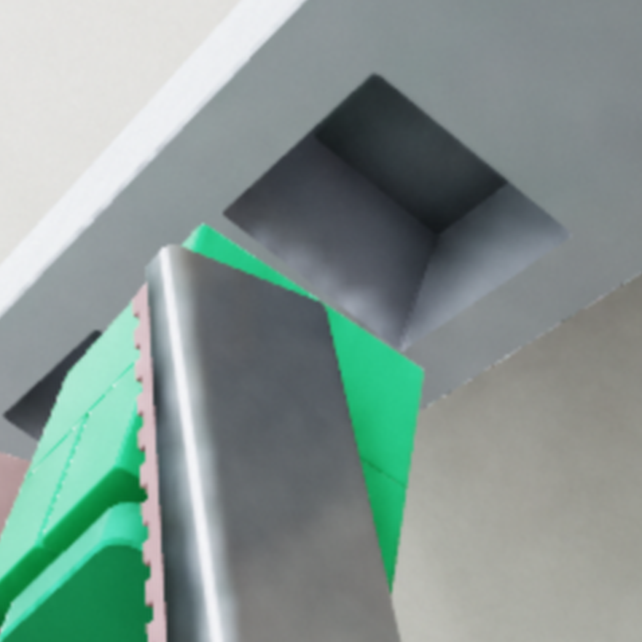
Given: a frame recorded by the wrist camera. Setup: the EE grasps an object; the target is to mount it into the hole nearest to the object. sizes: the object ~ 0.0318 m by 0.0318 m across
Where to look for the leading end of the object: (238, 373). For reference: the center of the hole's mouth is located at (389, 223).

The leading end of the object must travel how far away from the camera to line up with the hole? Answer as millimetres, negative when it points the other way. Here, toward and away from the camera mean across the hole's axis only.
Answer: -4.9
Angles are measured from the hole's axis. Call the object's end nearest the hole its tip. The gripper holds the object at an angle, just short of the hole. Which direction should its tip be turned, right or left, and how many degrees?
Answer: Right, 5 degrees
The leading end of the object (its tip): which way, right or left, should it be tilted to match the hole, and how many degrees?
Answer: Right, 5°
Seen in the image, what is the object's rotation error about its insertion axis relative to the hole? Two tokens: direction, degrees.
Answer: anticlockwise 3
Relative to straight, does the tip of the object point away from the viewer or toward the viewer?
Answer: away
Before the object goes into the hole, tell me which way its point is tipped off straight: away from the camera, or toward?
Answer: Away
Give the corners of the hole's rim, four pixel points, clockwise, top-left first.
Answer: (220, 213), (375, 71), (573, 235), (401, 352)
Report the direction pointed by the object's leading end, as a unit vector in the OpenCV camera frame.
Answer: [0.23, -0.67, 0.71]
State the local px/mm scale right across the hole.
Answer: 7.7
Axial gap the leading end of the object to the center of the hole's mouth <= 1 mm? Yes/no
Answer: No
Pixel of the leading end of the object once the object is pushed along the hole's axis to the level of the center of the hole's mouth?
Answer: (300, 221)
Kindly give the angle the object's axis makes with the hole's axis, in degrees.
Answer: 7°
